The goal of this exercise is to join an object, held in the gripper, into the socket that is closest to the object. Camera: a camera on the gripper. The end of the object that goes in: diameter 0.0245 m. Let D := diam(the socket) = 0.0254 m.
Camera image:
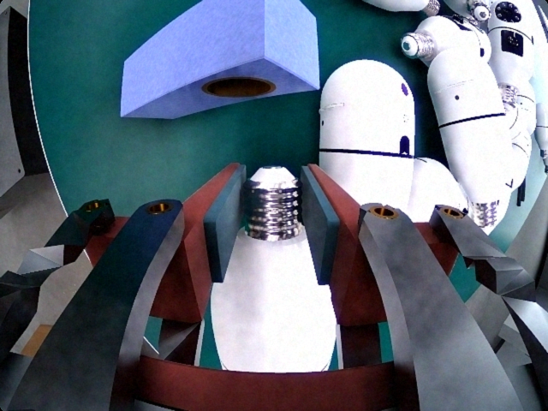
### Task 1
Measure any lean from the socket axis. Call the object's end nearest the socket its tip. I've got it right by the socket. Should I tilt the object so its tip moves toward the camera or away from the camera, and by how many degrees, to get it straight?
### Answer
Tip away from the camera, 2°

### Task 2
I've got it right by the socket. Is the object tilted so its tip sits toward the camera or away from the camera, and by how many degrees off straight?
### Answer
Tip toward the camera, 2°

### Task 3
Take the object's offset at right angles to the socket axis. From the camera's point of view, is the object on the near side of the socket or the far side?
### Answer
The far side.

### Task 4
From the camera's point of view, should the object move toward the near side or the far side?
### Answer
Toward the near side.

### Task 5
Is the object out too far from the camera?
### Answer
Yes

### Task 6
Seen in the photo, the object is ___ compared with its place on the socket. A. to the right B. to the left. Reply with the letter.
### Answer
A
